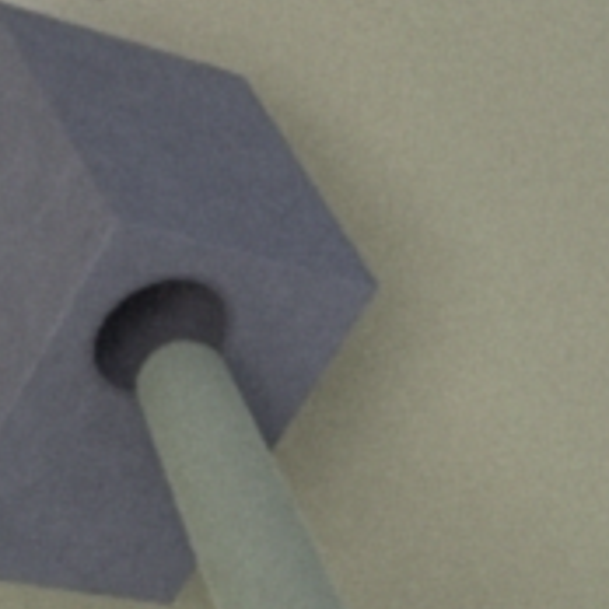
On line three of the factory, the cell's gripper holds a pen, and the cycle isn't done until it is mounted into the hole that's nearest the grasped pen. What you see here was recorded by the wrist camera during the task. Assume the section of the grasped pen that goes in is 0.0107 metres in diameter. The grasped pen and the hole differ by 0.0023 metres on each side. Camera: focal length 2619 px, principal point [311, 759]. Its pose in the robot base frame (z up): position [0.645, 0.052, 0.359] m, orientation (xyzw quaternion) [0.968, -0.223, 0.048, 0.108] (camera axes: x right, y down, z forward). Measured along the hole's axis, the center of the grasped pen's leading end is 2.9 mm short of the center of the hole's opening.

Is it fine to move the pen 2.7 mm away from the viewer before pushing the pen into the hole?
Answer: No. That move goes the wrong way. Swing the pen's tail end 4° to the right and 9° away from the viewer, pivoting on its leading end. Shift the pen 2.7 mm toward the viewer. Then push it straight in.

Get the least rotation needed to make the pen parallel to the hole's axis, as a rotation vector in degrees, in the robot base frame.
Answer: [9, 3, 3]

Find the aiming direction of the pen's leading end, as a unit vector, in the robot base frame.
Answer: [0.08, 0.54, -0.84]

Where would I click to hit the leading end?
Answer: [176, 370]

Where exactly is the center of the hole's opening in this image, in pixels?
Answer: [160, 336]

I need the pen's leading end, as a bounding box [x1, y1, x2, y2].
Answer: [134, 333, 218, 406]

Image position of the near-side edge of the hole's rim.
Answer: [135, 291]

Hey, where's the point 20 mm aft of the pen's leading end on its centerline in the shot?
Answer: [223, 479]

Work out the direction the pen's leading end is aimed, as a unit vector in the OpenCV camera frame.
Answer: [-0.28, -0.67, 0.69]

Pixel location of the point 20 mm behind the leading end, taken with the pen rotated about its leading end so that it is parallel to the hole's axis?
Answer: [245, 493]

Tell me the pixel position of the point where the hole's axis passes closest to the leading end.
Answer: [170, 353]

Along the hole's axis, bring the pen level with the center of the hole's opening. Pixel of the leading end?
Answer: [167, 353]

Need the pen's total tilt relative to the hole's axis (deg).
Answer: 10°
